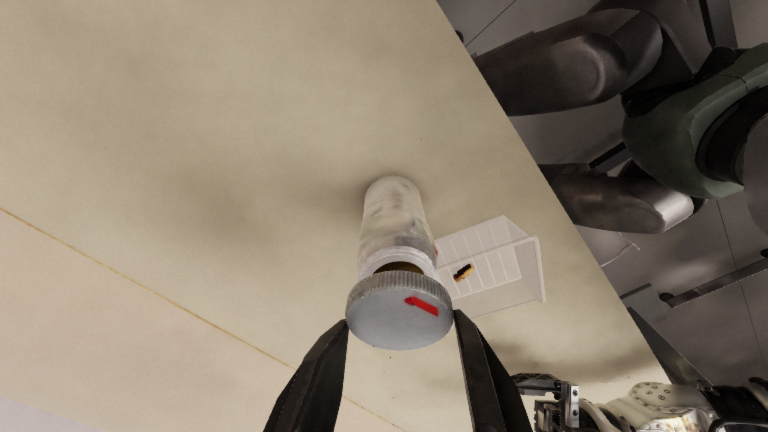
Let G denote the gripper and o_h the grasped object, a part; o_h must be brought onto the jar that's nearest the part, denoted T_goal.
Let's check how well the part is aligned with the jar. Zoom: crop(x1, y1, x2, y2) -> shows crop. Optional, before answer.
crop(310, 210, 500, 400)
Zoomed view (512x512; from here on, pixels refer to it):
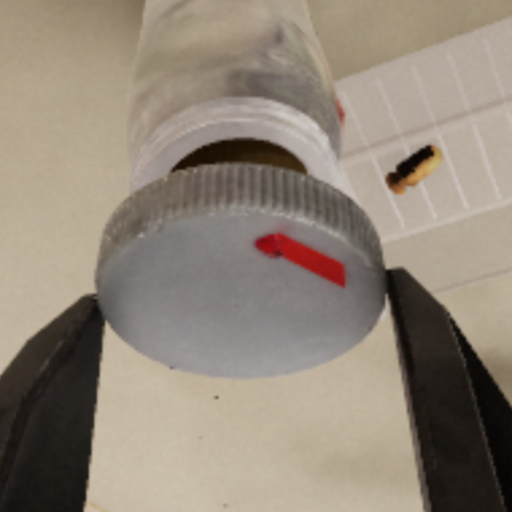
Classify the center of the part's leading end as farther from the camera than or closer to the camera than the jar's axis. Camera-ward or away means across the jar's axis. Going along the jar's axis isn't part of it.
Closer
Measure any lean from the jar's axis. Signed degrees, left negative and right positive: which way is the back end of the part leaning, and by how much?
-3°
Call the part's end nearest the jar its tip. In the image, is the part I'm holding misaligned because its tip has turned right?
Yes
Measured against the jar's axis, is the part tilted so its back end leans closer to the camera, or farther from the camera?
Farther
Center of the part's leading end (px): [239, 259]
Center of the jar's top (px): [236, 203]
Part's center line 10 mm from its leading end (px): [239, 309]
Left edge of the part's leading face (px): [101, 260]
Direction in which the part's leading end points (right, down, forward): [0.04, -0.57, 0.82]
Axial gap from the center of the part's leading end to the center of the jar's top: 20 mm
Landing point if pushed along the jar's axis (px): [234, 183]
